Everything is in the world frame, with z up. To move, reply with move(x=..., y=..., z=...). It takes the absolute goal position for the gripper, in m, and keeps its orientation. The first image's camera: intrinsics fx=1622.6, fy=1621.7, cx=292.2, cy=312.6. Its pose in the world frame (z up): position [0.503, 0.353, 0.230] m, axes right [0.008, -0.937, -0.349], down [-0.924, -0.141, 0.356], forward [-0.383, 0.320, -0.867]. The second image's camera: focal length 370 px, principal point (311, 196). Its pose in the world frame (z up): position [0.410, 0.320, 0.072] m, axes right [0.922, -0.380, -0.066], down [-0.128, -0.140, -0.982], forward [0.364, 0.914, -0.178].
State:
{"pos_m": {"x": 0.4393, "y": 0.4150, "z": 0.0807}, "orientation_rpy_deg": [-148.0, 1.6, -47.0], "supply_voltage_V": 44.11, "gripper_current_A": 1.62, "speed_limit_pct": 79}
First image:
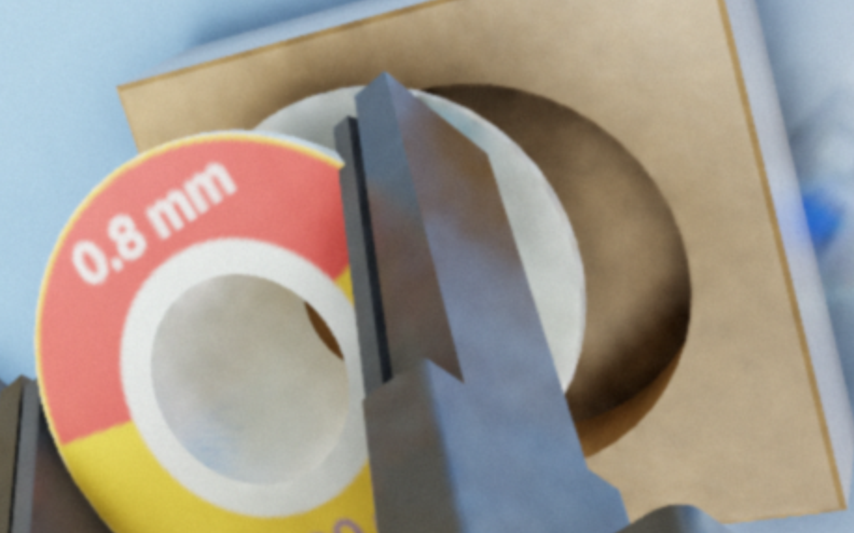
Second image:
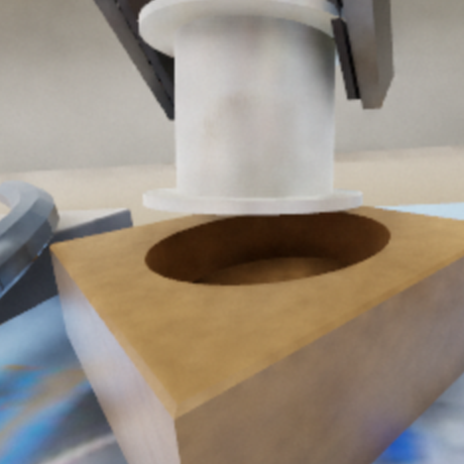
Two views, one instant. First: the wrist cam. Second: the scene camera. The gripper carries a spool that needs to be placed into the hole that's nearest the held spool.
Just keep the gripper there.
move(x=0.4393, y=0.4150, z=0.0807)
